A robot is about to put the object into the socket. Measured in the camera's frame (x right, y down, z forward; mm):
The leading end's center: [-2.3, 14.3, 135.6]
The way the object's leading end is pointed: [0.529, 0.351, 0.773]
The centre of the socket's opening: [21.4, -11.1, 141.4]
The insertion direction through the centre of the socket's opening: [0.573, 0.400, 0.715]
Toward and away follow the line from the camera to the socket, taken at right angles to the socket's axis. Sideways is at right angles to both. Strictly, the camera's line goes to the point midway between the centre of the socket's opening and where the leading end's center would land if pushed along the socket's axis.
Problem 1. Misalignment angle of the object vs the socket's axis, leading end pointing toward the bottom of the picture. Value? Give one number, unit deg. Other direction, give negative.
-1
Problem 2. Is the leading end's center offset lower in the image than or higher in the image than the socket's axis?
Lower
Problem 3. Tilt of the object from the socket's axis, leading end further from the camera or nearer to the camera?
Further
